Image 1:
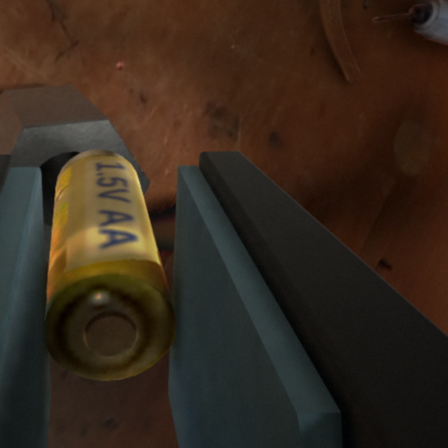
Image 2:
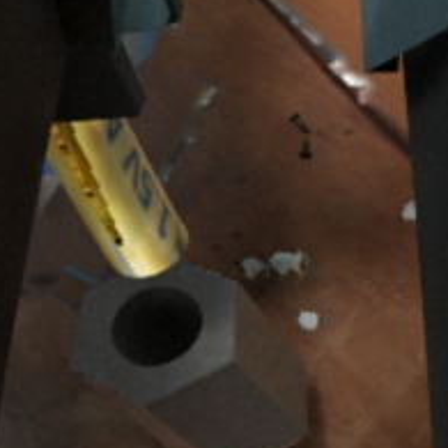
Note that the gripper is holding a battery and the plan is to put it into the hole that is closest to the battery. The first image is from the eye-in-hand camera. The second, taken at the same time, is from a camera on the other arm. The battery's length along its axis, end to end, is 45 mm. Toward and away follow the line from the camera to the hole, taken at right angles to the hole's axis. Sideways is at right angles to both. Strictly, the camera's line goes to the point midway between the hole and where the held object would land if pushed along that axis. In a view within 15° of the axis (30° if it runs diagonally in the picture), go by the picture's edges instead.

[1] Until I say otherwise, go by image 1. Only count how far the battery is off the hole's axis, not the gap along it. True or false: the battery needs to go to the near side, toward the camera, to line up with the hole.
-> False

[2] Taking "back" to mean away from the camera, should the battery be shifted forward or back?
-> back

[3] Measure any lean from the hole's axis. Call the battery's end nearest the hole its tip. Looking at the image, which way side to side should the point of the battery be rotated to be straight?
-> Left

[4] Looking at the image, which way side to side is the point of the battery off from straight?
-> Right
